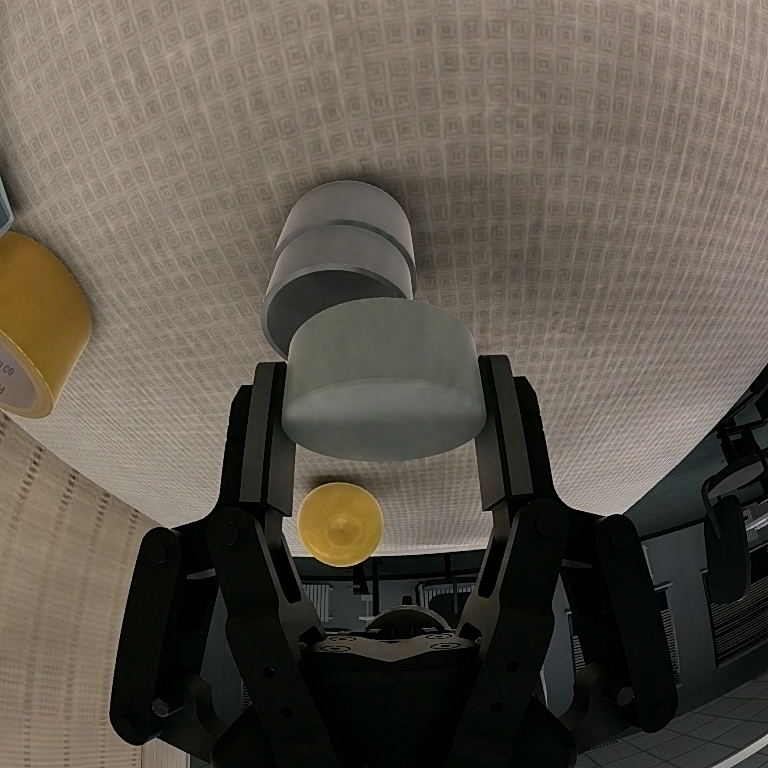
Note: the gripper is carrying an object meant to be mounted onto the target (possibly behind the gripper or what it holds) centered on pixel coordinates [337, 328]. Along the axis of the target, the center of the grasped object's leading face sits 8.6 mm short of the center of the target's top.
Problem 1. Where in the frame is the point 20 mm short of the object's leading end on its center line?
(384, 425)

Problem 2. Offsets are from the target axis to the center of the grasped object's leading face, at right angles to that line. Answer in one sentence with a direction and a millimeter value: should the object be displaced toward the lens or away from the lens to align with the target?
It should be displaced 3 mm toward the lens.

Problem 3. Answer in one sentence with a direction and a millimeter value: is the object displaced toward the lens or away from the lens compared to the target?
It is displaced 3 mm away from the lens.

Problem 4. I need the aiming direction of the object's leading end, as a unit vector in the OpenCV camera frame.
[-0.02, -0.88, 0.48]

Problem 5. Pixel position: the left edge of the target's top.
(260, 326)

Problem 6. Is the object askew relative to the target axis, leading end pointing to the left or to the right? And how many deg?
Left, 1.3°

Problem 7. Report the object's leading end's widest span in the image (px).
185 px

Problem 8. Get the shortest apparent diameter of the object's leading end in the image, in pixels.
103 px

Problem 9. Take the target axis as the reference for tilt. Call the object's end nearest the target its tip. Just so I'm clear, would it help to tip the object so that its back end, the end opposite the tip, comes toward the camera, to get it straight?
Yes

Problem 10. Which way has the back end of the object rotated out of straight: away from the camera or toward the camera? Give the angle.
Away from the camera, 8.9°

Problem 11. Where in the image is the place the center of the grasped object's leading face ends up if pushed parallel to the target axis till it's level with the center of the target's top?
(382, 336)

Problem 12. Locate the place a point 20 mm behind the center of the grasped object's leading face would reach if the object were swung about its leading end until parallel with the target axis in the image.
(383, 419)

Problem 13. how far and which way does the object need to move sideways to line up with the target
13 mm left

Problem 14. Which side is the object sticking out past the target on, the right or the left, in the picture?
right

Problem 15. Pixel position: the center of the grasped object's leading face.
(382, 358)

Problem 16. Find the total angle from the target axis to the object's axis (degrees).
9.0°
